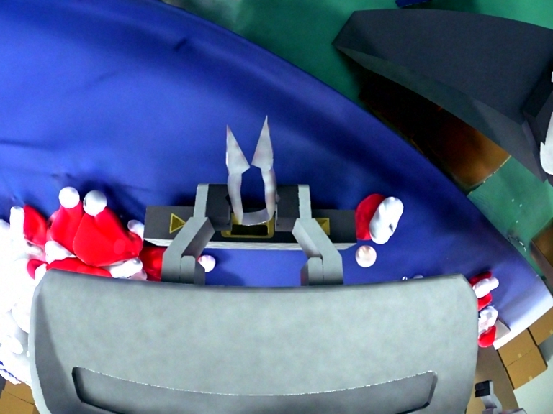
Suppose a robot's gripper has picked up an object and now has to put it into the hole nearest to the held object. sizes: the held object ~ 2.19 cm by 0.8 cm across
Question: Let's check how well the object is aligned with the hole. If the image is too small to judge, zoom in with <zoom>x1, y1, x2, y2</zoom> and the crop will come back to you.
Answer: <zoom>200, 150, 320, 270</zoom>
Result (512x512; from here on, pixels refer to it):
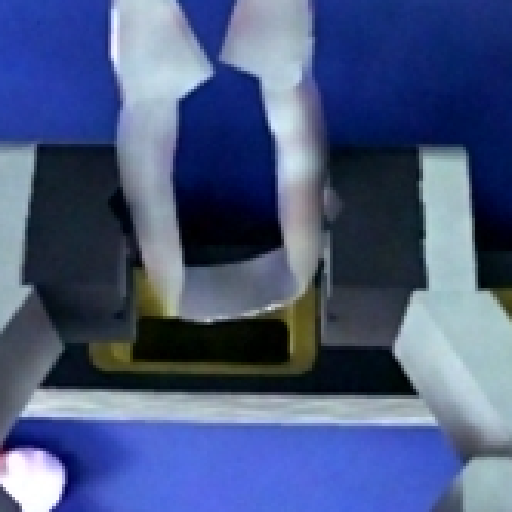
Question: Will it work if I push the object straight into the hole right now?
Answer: No. Roll the object 11° clockwise, as seen from its back end. Shift the object 4.8 mm left and 4.0 mm down in the image. Then slide it straight in.
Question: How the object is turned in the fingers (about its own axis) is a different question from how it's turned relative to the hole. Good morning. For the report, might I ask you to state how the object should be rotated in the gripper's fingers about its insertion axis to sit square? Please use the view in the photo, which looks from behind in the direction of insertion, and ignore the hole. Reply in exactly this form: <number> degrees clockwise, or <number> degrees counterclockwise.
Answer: 11 degrees clockwise
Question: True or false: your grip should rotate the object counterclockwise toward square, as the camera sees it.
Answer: False
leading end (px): (235, 291)
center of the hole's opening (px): (202, 320)
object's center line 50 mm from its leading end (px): (224, 160)
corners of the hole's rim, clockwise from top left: (114, 277), (294, 281), (293, 364), (110, 360)
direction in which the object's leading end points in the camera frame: [-0.05, 0.31, 0.95]
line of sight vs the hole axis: 14°
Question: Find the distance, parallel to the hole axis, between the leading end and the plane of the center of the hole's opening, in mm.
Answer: Hard to tell when looking along the axis: roughly 0 to 14 mm. A side view would settle it.
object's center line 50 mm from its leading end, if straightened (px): (225, 165)
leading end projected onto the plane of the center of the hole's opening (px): (236, 295)
